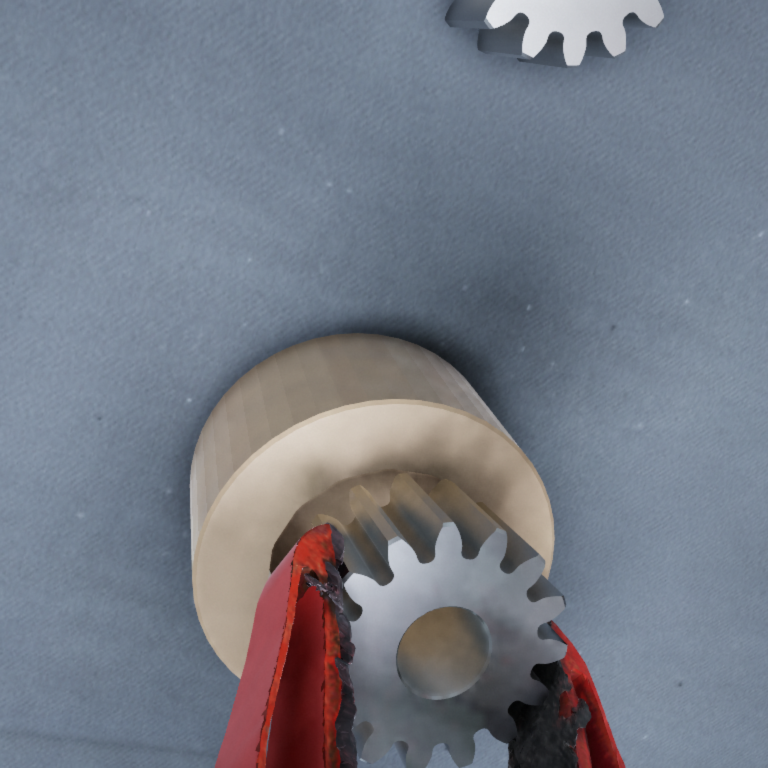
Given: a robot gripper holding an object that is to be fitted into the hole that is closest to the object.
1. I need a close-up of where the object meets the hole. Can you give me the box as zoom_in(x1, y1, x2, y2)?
zoom_in(200, 358, 610, 768)
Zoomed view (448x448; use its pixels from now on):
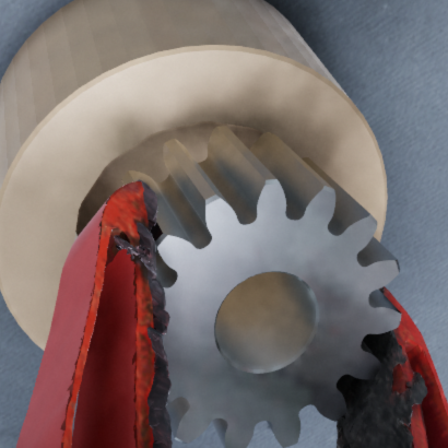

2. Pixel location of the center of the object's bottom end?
[217, 247]

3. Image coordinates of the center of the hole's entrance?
[197, 232]

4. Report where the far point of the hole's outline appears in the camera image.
[232, 323]

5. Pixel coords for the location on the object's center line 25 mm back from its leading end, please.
[266, 321]

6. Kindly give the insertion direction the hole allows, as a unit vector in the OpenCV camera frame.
[-0.21, -0.37, 0.90]

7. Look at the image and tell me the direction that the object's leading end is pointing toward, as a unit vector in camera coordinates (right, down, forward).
[-0.26, -0.21, 0.94]

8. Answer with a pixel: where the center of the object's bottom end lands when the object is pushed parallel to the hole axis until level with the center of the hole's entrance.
[204, 214]

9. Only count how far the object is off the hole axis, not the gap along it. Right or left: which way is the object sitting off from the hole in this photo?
right

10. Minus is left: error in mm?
2.2 mm

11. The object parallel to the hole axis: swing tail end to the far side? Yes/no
Yes

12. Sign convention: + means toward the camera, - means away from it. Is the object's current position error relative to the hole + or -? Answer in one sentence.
The error is +.

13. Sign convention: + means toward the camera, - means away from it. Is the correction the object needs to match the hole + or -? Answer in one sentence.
The correction is -.

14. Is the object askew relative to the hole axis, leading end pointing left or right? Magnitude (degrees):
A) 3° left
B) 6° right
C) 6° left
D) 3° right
C

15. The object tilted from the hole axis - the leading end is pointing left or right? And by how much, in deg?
Left, 6°
